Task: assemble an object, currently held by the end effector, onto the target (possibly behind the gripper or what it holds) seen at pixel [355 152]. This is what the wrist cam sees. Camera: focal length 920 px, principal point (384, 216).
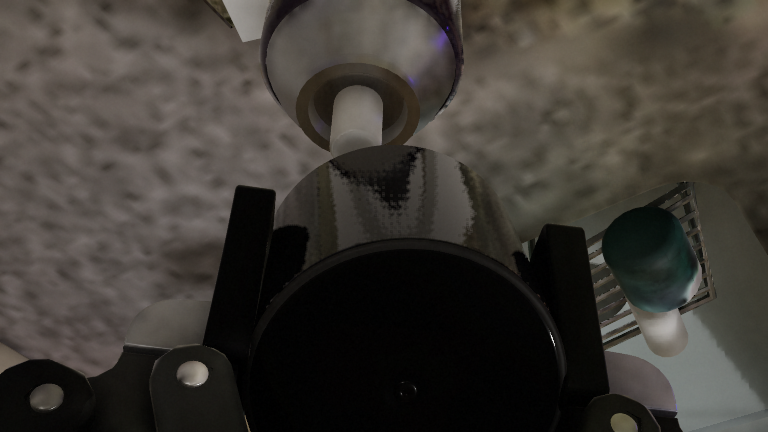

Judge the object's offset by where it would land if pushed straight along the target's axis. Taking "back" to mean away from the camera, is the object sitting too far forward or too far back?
too far forward
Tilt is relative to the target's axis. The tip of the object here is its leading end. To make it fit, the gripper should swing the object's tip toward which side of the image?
Right
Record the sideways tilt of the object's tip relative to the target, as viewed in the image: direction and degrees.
Left, 2°
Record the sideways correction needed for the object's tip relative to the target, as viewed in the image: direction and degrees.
Right, 2°
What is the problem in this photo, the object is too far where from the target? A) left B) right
B
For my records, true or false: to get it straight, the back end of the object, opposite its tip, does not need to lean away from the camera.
False
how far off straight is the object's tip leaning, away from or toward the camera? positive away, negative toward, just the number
+26°
